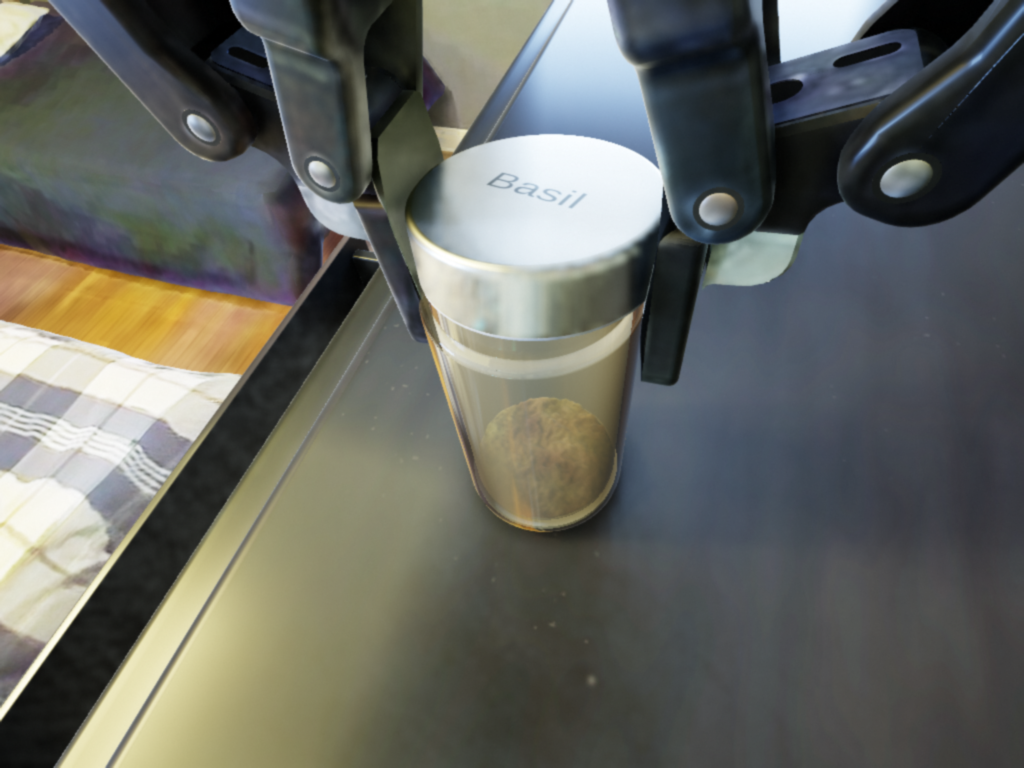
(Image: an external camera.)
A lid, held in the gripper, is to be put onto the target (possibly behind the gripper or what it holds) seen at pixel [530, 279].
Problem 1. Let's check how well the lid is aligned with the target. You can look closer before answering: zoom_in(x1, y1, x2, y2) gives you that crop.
zoom_in(370, 90, 770, 490)
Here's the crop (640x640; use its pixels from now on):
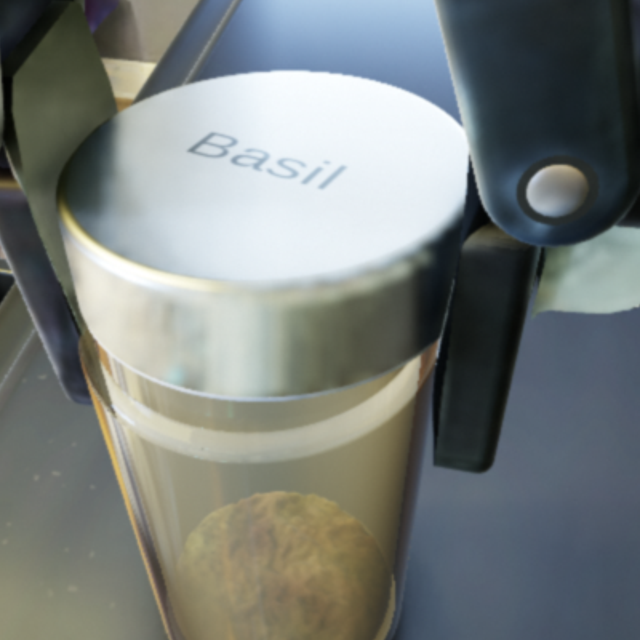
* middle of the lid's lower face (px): [270, 271]
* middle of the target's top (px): [257, 302]
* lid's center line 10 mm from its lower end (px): [266, 193]
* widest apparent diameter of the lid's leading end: 389 px
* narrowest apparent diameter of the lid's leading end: 230 px
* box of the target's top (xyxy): [80, 189, 440, 445]
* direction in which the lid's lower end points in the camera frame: [0.07, 0.67, 0.73]
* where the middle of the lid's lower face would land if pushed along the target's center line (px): [271, 299]
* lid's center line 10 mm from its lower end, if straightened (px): [265, 199]
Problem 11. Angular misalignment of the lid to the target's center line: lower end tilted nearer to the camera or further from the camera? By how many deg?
7° nearer
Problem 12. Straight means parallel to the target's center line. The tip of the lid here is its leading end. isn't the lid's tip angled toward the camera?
yes
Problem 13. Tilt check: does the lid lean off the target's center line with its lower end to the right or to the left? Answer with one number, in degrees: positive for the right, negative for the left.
-1
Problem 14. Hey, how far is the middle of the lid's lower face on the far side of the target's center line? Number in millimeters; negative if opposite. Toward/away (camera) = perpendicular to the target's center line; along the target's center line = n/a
0.3
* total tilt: 7°
